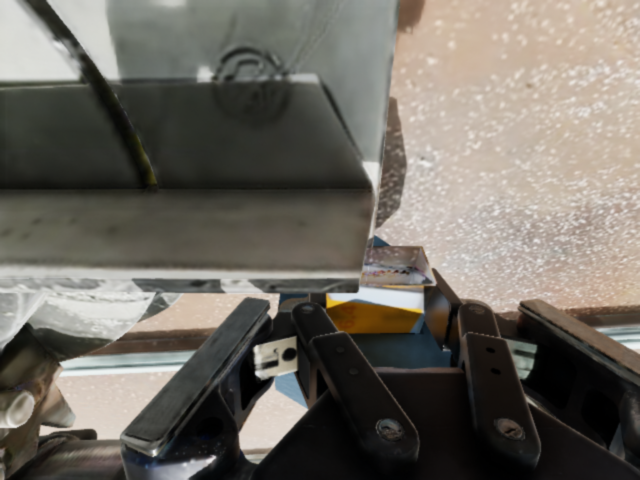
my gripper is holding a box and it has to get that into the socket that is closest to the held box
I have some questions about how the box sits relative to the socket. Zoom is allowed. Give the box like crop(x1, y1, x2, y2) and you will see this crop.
crop(270, 210, 450, 390)
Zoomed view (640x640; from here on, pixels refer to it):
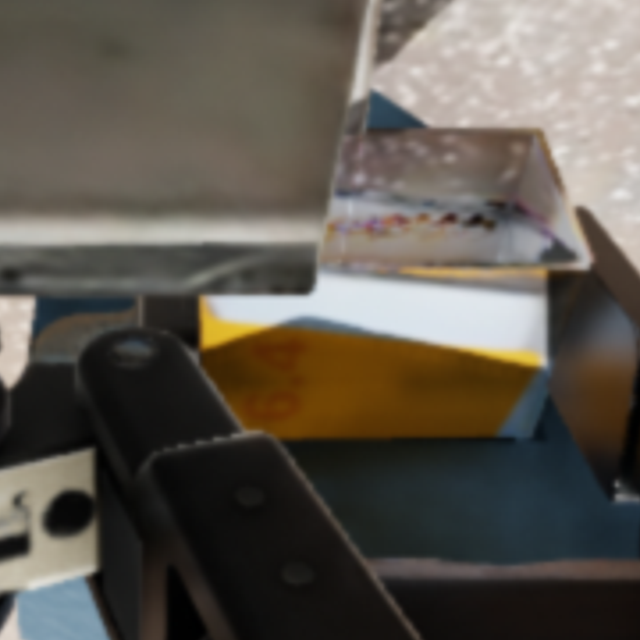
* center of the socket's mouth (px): x=341, y=353
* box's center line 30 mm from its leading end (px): x=372, y=218
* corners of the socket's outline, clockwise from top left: x=159, y=276, x=501, y=284, x=547, y=442, x=156, y=434
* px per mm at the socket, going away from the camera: 5.1
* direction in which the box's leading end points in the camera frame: [-0.04, 0.76, 0.65]
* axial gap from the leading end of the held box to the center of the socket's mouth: 1.0 mm
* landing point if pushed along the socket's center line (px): x=343, y=367
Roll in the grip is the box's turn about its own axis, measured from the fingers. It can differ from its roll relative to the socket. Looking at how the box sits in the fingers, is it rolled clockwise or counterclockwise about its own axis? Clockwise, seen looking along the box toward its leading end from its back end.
counterclockwise
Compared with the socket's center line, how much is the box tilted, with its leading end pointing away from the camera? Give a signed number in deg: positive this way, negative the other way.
3
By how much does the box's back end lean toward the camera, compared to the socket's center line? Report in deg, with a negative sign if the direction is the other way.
3
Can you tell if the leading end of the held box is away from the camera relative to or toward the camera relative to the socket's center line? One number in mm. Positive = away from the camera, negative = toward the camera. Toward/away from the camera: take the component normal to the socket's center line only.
-2.6
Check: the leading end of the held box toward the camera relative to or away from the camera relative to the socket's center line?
toward
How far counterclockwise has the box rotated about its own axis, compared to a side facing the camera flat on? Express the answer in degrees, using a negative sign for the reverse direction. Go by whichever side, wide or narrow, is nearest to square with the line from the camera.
17
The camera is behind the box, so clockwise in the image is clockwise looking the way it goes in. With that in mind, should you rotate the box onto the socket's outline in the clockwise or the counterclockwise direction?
Rotate it in the clockwise direction.
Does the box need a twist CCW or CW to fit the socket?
It needs a 2° twist CW.
